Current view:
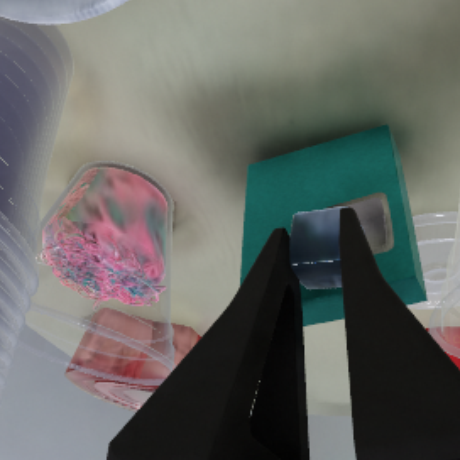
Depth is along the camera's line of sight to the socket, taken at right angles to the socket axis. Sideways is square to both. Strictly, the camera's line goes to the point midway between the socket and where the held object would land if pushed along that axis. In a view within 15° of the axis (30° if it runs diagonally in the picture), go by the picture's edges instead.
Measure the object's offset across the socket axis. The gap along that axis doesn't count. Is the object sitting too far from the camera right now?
No
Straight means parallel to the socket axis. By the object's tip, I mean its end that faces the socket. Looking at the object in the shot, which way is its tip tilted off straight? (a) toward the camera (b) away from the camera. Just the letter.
b
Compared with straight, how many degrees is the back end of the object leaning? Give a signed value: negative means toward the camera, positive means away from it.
-4°
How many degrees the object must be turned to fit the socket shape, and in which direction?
8° counterclockwise
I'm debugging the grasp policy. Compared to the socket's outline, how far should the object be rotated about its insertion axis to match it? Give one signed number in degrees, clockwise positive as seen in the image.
-8°
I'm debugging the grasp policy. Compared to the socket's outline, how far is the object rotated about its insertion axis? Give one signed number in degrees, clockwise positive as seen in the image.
8°
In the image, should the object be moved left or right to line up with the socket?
Right
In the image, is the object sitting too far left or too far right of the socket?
Left
